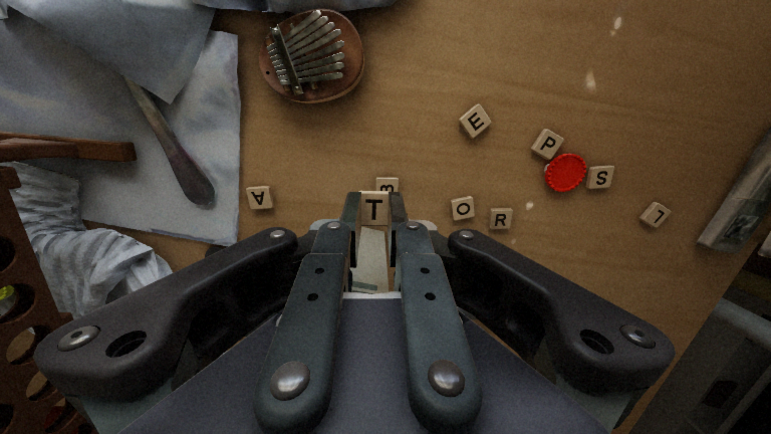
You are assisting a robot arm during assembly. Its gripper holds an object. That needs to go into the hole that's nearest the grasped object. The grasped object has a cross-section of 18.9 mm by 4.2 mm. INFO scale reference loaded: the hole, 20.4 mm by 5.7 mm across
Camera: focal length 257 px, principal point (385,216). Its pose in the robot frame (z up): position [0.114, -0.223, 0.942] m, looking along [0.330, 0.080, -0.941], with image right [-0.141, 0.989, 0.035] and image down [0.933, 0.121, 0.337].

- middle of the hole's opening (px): (359,285)
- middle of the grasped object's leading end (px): (374,225)
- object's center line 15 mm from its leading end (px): (374,198)
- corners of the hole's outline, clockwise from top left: (342,278), (377,285), (377,291), (341,284)
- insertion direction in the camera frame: [-0.24, 0.92, 0.32]
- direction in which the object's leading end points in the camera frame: [-0.03, 0.96, 0.27]
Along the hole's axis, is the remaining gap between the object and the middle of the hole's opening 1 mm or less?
no
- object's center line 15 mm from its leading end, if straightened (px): (380,199)
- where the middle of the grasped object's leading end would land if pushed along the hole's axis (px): (361,279)
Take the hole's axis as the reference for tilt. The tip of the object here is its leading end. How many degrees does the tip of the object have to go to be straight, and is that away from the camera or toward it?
3°, away from the camera
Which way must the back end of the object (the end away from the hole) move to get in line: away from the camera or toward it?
Toward it
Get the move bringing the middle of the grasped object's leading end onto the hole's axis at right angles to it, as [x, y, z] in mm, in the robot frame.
[-0.1, -0.5, 6.2]
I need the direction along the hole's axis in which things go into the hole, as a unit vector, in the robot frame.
[1.00, -0.10, 0.00]
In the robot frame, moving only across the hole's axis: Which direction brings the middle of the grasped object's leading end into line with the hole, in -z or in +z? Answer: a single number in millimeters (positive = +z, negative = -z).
6.2
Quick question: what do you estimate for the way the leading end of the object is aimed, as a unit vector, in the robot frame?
[0.99, 0.11, 0.07]
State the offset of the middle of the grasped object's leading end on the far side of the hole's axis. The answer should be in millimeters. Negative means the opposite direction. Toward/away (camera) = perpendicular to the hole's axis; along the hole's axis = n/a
6.3
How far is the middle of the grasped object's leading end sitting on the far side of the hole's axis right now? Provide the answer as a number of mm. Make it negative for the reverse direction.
6.3
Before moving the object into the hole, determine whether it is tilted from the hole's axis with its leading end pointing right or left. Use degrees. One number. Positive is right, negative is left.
12
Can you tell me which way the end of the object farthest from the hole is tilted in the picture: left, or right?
Left
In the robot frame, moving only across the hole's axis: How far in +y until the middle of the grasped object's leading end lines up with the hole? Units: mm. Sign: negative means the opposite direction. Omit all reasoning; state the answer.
-0.5
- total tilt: 12°
